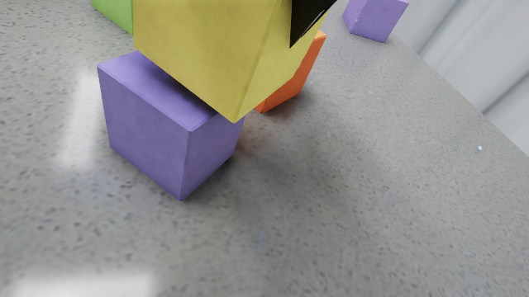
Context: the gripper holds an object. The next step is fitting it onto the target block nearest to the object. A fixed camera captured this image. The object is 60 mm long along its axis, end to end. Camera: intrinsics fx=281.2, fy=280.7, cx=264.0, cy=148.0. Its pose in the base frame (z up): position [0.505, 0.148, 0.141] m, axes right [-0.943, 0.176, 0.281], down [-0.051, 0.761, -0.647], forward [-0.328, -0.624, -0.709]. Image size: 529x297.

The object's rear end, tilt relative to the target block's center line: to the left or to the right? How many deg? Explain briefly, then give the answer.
Leading end at (222, 63)
20 mm back along its center line: (232, 25)
If it were straight, that would be at (230, 23)
The difference has a component of 2.2 px to the right
At about 2.37 px/mm, that's 2.2 / 2.37 = 0.9 mm
Its rear end leans asin(0.9 / 20) = 3° that way, so its leading end points to the left
Final answer: 3 deg right
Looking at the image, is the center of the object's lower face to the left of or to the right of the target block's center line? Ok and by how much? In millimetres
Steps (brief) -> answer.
Leading end at (222, 63), target block at (182, 75)
Gap along the axis ≈ 8.8 mm
Pushed straight on, it lands at (218, 78)
Its miss has a component of 36.8 px to the right
Scale that way ≈ 2.11 px/mm
Offset = 36.8 / 2.11 = 17.4 mm
Final answer: 17.4 mm right
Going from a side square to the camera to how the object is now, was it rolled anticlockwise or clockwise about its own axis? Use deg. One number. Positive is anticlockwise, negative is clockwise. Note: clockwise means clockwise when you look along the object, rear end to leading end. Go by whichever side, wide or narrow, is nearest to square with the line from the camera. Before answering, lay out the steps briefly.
Across its leading end, its midline runs from (178, 31) to (268, 97)
Square to the camera, that would run from (162, 44) to (276, 81)
So it's rolled about 30° clockwise
Final answer: -30
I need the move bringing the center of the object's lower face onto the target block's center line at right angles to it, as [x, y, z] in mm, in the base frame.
[17.7, 1.4, 0.0]
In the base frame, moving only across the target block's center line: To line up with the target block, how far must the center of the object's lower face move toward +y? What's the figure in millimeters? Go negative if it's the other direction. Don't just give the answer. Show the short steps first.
Move to the right ≈ -17.4 mm, along [-0.99, 0.12, 0.00]
Move further from the camera ≈ -3.5 mm, along [-0.12, -0.99, 0.00]
y: -17.4 × 0.12 + -3.5 × -0.99 = 1.4 mm
Final answer: +1.4
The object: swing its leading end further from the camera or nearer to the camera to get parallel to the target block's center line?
nearer
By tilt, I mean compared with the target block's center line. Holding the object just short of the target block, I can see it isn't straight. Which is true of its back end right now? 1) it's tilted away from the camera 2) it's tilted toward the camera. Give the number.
2
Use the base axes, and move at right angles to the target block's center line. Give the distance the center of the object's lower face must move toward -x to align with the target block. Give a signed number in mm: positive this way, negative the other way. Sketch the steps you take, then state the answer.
Move to the right ≈ -17.4 mm, along [-0.99, 0.12, 0.00]
Move further from the camera ≈ -3.5 mm, along [-0.12, -0.99, 0.00]
x: -17.4 × -0.99 + -3.5 × -0.12 = 17.6 mm
Final answer: -17.6
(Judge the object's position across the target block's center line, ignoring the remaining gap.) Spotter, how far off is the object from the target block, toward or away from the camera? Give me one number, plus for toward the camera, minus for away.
-3.5 mm
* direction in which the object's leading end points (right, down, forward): [-0.33, 0.59, 0.74]
